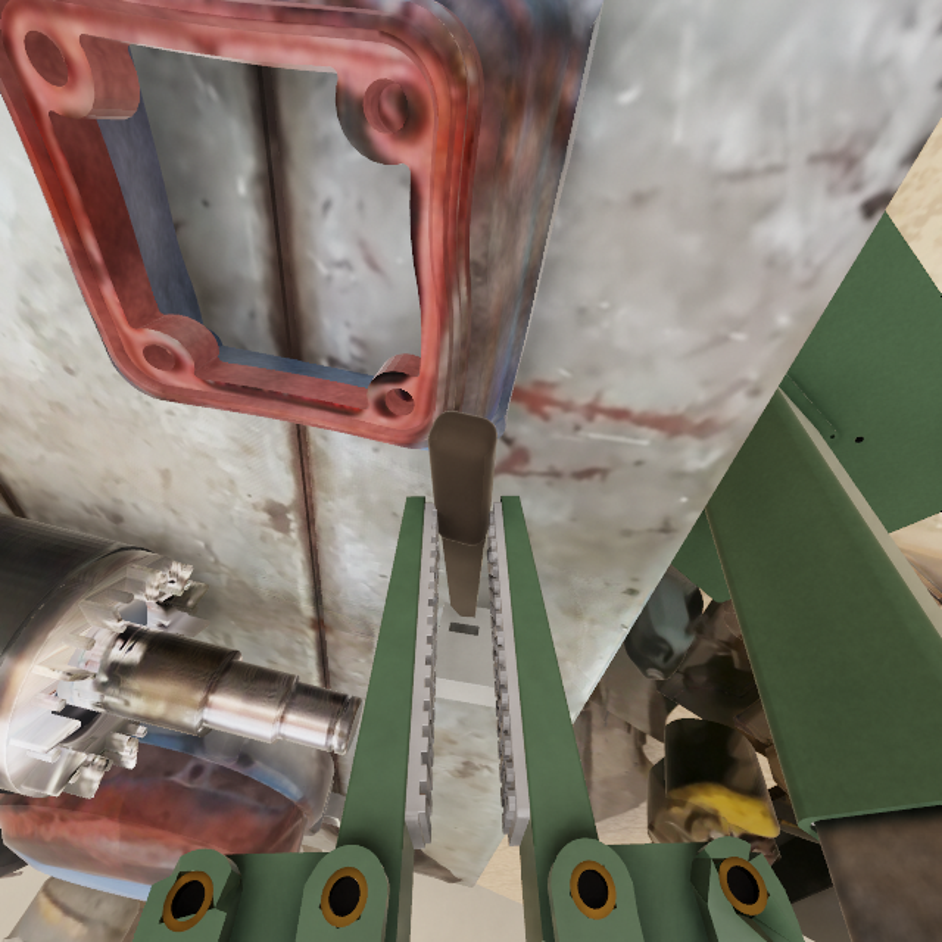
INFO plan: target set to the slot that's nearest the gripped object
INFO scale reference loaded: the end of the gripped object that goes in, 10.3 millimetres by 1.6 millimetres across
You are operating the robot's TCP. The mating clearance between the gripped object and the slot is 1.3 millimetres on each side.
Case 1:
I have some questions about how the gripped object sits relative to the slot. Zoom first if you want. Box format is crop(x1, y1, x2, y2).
crop(390, 530, 540, 680)
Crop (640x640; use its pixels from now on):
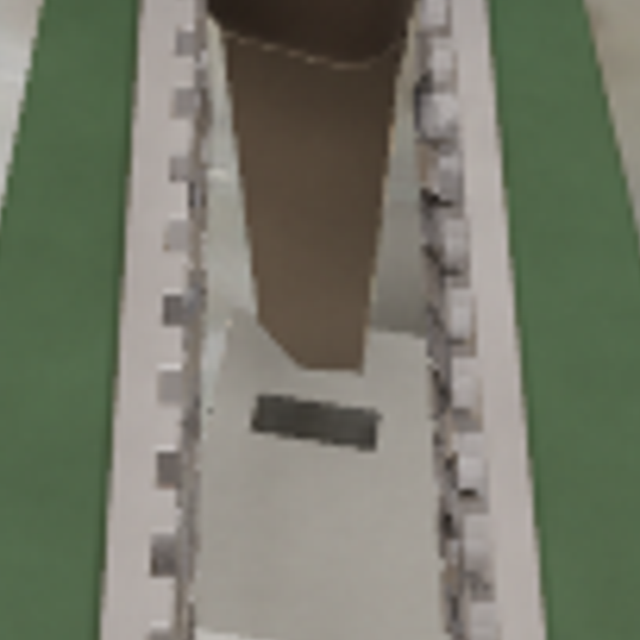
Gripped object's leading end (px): [311, 363]
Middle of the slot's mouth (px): [315, 421]
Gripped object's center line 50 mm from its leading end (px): [309, 157]
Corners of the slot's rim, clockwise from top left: [257, 392], [381, 411], [374, 451], [249, 431]
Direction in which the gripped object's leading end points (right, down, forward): [-0.01, 0.56, 0.83]
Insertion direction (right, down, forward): [0.03, 0.62, 0.78]
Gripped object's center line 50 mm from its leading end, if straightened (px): [286, 111]
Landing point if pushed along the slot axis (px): [316, 418]
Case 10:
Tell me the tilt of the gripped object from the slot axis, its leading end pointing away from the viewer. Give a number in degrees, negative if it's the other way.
5
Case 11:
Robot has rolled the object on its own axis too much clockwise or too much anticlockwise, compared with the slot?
clockwise
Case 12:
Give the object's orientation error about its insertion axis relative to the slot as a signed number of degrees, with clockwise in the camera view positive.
6°
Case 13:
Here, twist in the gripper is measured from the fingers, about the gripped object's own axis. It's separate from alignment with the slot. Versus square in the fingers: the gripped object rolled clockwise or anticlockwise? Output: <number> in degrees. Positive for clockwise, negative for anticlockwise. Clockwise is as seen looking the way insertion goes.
17
